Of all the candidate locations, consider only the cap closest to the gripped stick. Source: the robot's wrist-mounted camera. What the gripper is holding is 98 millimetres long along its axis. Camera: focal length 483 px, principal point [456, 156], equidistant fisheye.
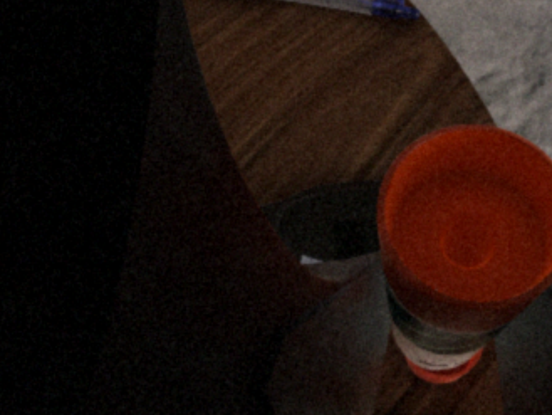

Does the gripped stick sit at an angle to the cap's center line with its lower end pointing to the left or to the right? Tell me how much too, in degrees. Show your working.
Lower end at [435, 333]
50 mm back along its center line: [448, 296]
If it were straight, that would be at [444, 294]
The difference has a component of 4.2 px to the right
At about 4.58 px/mm, that's 4.2 / 4.58 = 0.9 mm
Its back end leans asin(0.9 / 50) = 1° that way, so its lower end points to the left
Answer: 1° left

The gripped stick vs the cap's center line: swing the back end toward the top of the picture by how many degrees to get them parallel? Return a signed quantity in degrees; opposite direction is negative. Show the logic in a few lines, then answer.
Lower end at [435, 333]
50 mm back along its center line: [448, 296]
If it were straight, that would be at [444, 294]
The difference has a component of 1.9 px toward the bottom of the picture
At about 4.39 px/mm, that's 1.9 / 4.39 = 0.4 mm
Its back end leans asin(0.4 / 50) = 0° that way
Answer: 0
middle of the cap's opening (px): [443, 338]
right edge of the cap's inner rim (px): [480, 339]
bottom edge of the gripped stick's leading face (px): [434, 370]
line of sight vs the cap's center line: 10°
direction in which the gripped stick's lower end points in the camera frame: [-0.10, 0.50, 0.86]

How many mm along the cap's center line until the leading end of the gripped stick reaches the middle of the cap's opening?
Can't tell exactly from nearly end-on: about 0 to 9 mm. A side view would help.
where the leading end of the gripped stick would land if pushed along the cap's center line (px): [434, 335]
